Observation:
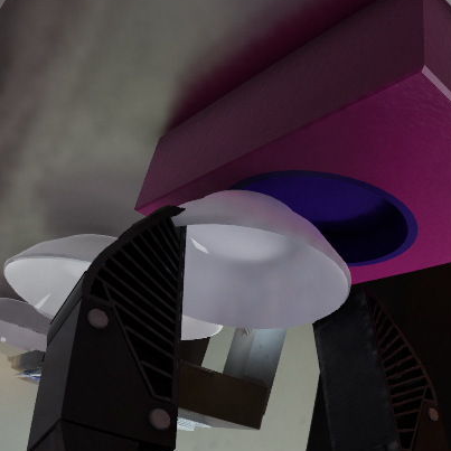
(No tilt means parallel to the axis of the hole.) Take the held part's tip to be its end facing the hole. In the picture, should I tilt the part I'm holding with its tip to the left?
No
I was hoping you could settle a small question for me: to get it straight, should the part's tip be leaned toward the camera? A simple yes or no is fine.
Yes
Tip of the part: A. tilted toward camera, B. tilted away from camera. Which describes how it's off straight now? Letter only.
B
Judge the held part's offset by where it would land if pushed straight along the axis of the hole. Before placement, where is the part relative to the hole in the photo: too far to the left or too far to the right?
It's too far to the left.
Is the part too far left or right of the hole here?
left
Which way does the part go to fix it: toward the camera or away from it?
Away from the camera, 7 mm.
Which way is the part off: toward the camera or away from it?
Toward the camera, 7 mm.
